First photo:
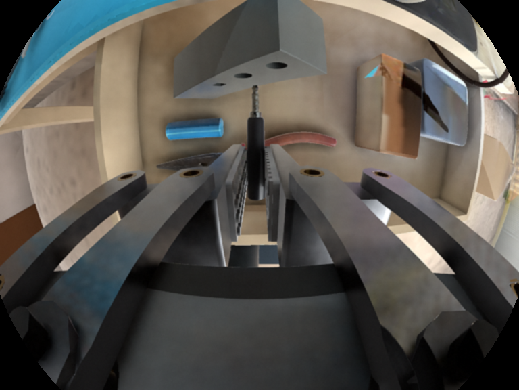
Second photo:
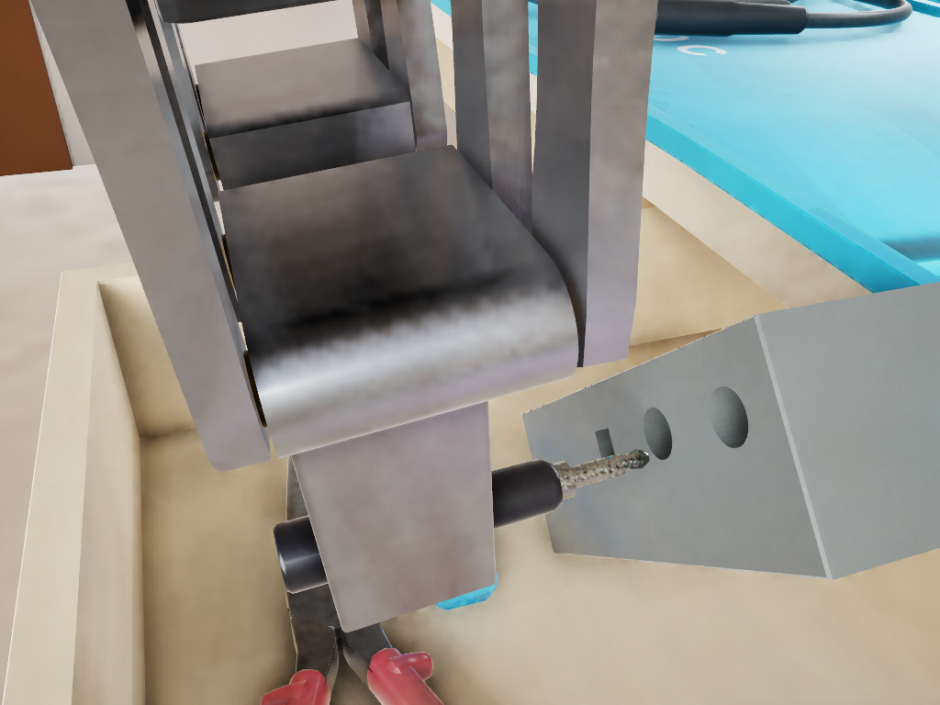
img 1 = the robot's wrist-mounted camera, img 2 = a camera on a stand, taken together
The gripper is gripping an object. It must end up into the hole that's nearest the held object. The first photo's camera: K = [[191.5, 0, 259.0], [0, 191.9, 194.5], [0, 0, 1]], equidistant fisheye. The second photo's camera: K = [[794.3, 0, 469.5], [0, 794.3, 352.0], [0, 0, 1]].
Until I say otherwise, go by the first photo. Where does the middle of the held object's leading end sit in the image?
(255, 85)
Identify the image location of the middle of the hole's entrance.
(243, 75)
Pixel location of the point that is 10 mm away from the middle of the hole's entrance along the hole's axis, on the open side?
(243, 93)
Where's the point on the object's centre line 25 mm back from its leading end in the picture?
(255, 132)
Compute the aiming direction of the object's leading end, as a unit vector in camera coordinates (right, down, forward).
[-0.01, -0.92, -0.40]
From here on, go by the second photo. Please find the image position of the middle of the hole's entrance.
(657, 433)
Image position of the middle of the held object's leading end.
(647, 456)
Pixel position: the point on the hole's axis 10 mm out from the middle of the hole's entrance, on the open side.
(606, 444)
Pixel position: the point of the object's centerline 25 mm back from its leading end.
(508, 495)
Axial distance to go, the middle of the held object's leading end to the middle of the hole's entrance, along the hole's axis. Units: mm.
5.8 mm
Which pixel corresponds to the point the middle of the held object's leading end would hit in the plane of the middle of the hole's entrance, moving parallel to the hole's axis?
(677, 449)
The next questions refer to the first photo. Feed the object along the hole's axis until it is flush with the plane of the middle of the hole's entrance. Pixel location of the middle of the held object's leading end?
(255, 74)
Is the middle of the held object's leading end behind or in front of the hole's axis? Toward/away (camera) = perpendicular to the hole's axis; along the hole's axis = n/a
In front
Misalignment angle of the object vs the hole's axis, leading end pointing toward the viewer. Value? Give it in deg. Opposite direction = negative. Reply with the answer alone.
4
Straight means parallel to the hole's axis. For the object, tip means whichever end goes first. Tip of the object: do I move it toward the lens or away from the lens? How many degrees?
Away from the lens, 4°
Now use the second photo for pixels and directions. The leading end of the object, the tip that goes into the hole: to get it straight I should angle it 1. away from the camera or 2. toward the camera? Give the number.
1
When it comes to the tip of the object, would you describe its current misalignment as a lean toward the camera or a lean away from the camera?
Toward
